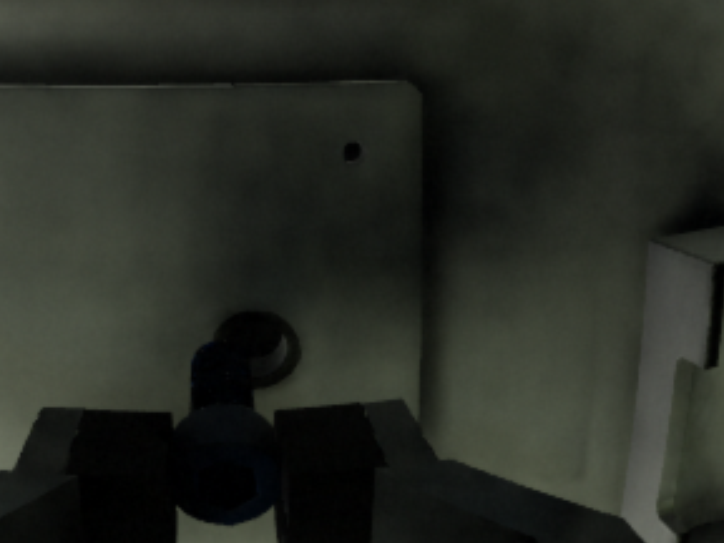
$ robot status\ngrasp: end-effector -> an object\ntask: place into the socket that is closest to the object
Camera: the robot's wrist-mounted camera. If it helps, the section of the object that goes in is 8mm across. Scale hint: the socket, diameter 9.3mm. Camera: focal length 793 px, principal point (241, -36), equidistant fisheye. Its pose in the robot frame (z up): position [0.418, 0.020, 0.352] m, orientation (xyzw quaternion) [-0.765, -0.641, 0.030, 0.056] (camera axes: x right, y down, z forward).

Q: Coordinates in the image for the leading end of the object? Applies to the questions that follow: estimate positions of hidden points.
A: (220, 362)
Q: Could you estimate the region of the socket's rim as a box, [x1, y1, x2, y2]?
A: [223, 321, 287, 379]
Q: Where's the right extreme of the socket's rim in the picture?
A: (288, 348)
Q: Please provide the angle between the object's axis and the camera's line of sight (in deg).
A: 30.2
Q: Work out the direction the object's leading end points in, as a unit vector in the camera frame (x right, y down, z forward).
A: [-0.04, -0.02, 1.00]
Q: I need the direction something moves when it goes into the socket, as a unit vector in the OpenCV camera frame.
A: [-0.03, 0.12, 0.99]
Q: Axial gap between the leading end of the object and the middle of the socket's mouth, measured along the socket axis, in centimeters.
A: 0.58 cm
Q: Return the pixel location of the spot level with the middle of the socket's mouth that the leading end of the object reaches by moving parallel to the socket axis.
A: (220, 348)
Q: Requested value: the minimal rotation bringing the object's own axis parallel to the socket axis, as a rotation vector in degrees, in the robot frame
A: [-1, -9, 0]
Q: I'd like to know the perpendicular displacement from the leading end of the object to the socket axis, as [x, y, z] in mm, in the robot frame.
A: [1.2, 5.0, 0.0]
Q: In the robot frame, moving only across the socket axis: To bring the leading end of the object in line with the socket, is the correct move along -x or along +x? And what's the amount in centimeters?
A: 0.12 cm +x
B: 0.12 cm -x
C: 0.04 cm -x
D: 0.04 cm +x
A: A
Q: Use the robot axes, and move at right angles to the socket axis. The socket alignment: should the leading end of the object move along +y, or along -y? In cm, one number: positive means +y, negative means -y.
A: 0.50
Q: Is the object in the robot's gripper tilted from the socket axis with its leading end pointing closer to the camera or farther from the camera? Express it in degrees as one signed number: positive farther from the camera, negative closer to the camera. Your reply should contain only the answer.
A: -8.6
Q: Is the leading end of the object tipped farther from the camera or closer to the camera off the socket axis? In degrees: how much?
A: 8.6 degrees closer
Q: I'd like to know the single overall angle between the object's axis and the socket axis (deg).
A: 8.6
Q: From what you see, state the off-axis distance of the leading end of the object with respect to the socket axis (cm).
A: 0.51
